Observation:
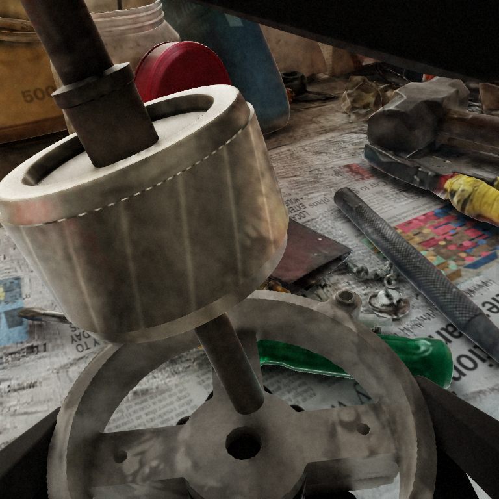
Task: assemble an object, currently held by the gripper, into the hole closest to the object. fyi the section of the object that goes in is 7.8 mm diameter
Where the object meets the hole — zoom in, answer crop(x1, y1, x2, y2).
crop(160, 300, 350, 490)
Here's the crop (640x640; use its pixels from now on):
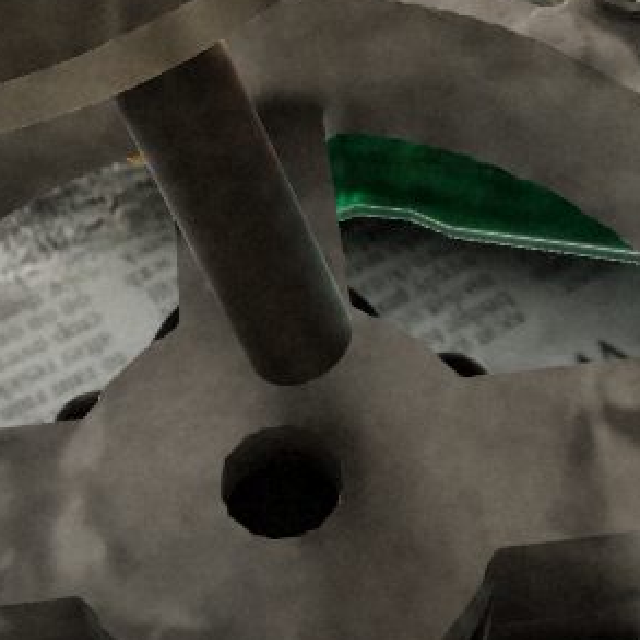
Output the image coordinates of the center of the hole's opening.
(281, 480)
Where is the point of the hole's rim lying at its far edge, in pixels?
(278, 426)
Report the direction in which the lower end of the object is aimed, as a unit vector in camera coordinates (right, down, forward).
[0.32, 0.81, 0.49]
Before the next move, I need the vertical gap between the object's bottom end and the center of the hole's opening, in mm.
4.5
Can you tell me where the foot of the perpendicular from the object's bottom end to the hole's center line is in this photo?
(278, 441)
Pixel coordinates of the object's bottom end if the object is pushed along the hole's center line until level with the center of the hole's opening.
(302, 378)
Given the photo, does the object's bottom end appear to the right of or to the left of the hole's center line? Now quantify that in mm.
2.0 mm right
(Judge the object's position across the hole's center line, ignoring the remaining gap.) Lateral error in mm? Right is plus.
2.0 mm
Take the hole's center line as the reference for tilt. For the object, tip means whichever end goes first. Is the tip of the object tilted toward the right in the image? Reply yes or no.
yes
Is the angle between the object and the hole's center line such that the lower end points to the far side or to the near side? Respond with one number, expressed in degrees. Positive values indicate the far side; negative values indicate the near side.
-6
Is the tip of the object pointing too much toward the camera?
Yes
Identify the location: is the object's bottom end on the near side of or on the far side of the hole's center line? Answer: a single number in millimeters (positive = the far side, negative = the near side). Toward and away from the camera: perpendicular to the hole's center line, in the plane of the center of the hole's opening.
7.9
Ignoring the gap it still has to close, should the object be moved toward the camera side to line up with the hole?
Yes
